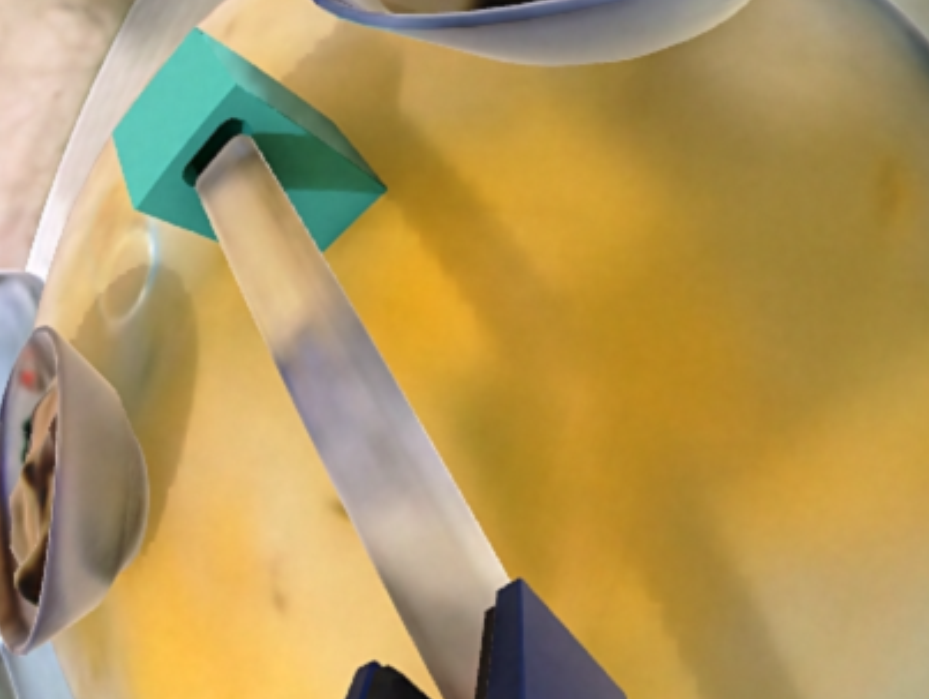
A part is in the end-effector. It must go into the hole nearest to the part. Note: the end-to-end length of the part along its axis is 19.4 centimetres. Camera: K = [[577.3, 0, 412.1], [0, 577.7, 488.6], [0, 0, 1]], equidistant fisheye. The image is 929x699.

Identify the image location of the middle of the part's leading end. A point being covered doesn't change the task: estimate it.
[224, 164]

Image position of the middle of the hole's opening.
[216, 153]

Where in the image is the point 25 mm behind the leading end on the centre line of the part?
[257, 228]

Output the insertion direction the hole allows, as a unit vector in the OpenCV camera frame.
[-0.46, -0.84, 0.28]

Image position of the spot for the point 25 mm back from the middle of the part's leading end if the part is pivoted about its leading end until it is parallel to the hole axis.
[257, 227]

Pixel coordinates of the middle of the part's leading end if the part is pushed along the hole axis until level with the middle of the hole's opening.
[222, 160]

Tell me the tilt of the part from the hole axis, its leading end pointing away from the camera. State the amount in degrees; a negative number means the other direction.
0

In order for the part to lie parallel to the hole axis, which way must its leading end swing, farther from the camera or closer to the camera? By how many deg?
0 degrees

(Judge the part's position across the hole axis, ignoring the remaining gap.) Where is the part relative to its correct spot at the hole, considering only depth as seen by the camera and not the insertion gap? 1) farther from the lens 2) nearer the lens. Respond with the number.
1

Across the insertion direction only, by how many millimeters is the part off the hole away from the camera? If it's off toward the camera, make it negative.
+2.6 mm
